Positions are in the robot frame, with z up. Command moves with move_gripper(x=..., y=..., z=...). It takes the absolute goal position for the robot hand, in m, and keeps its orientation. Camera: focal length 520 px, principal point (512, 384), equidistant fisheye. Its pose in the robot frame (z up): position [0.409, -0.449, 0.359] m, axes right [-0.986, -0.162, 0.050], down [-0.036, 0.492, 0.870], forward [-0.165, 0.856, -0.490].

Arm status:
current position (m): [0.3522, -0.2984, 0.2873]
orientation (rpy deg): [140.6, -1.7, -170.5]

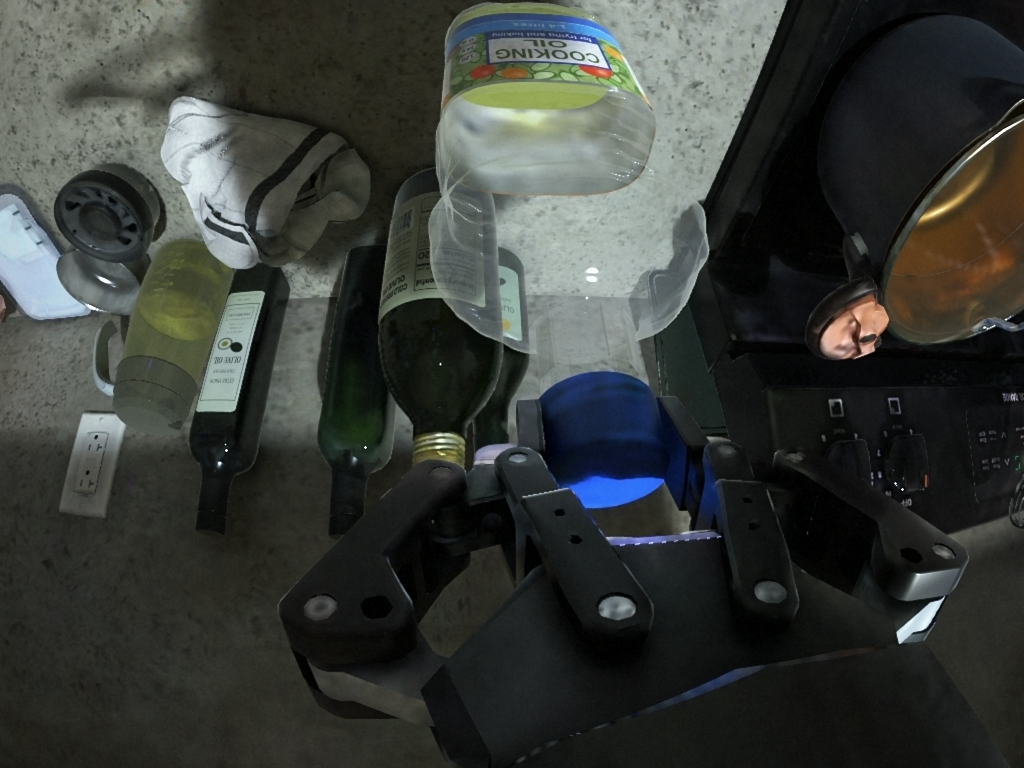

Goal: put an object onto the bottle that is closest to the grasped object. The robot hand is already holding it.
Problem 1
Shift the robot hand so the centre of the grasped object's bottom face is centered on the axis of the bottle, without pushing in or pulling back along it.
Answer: move_gripper(x=0.3521, y=-0.2986, z=0.2873)
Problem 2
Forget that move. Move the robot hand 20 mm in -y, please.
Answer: move_gripper(x=0.3522, y=-0.3184, z=0.2873)
